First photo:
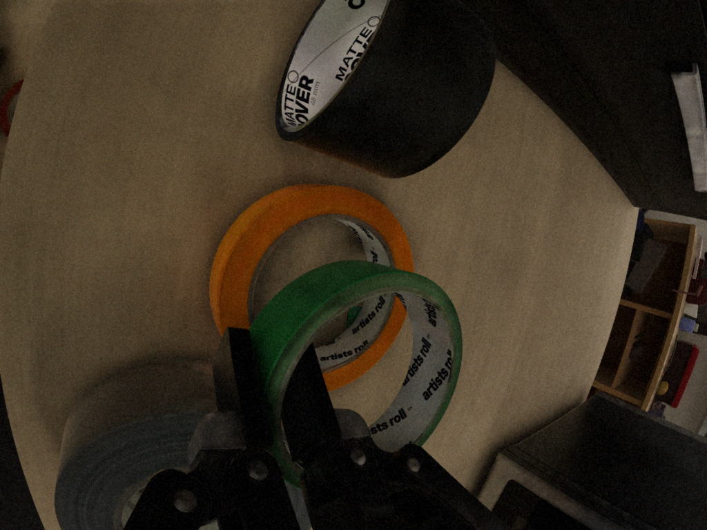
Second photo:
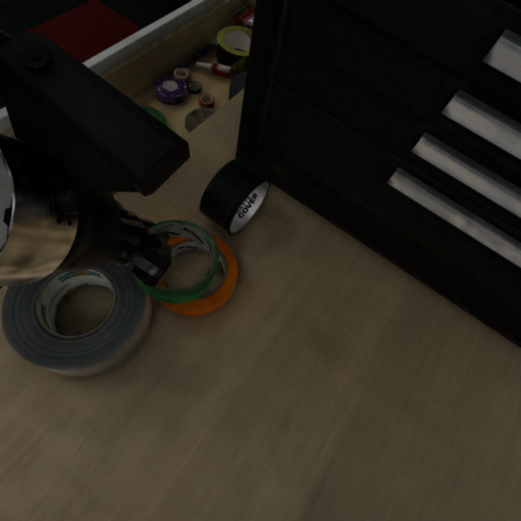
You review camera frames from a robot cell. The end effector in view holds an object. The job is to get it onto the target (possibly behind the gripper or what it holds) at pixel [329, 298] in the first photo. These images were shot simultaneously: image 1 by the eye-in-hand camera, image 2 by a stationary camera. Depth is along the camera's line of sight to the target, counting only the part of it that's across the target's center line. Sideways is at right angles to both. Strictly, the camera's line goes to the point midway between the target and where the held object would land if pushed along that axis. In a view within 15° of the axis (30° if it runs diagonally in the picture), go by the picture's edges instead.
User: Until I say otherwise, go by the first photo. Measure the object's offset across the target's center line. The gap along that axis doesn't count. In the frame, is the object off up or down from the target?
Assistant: down

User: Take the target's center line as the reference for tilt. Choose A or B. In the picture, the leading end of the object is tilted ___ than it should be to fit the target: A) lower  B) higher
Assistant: A

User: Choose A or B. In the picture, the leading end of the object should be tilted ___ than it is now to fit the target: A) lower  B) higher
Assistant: B
